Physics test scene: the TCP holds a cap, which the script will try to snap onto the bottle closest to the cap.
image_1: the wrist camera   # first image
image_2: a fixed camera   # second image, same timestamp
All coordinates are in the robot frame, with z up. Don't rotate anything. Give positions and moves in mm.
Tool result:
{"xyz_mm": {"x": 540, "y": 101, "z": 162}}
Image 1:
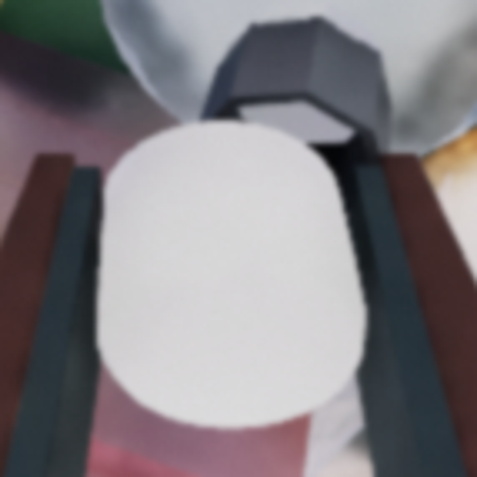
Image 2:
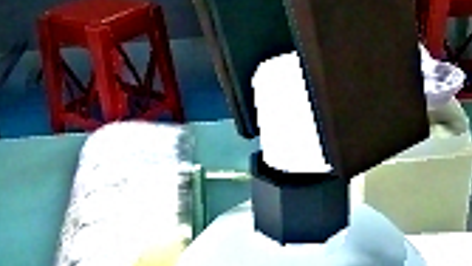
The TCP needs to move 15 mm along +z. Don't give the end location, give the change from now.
{"x": 0, "y": 0, "z": 15}
